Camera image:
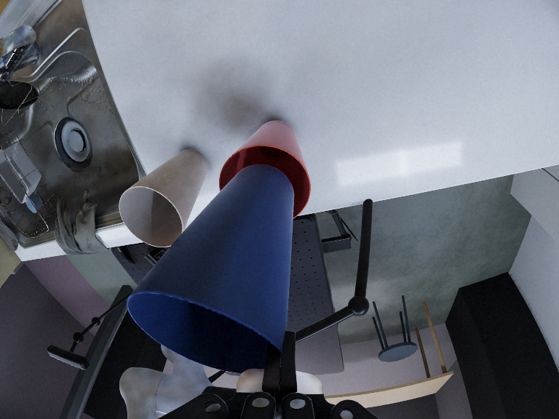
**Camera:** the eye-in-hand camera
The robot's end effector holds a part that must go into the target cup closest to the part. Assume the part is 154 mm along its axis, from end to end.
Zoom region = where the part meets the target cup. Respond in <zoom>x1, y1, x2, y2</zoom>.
<zoom>120, 50, 400, 330</zoom>
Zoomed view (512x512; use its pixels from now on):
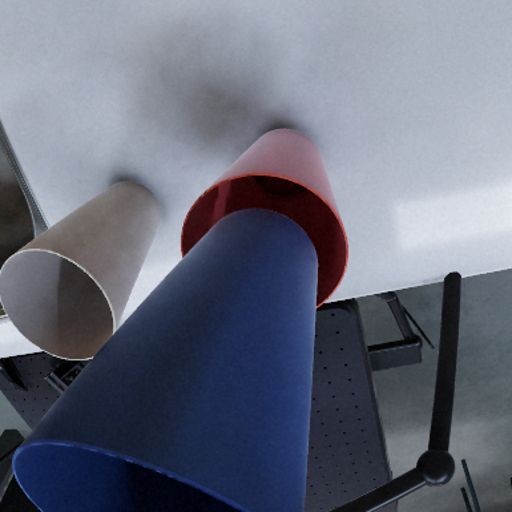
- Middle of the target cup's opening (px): x=263, y=253
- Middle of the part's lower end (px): x=261, y=258
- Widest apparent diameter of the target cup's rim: 165 px
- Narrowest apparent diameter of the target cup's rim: 143 px
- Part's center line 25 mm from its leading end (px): x=249, y=285
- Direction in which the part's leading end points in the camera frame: [0.17, -0.58, 0.80]
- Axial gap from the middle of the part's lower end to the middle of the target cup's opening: 5.8 mm
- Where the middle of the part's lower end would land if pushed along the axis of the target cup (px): x=262, y=252
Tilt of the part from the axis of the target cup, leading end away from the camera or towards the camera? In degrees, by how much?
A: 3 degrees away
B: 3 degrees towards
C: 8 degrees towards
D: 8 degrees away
B
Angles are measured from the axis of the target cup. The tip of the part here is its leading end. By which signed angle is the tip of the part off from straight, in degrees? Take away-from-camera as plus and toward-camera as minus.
-3°
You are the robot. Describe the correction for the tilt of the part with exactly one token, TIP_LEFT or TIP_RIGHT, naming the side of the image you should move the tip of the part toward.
TIP_LEFT
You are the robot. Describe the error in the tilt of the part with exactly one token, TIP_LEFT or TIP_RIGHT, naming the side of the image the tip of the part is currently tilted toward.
TIP_RIGHT
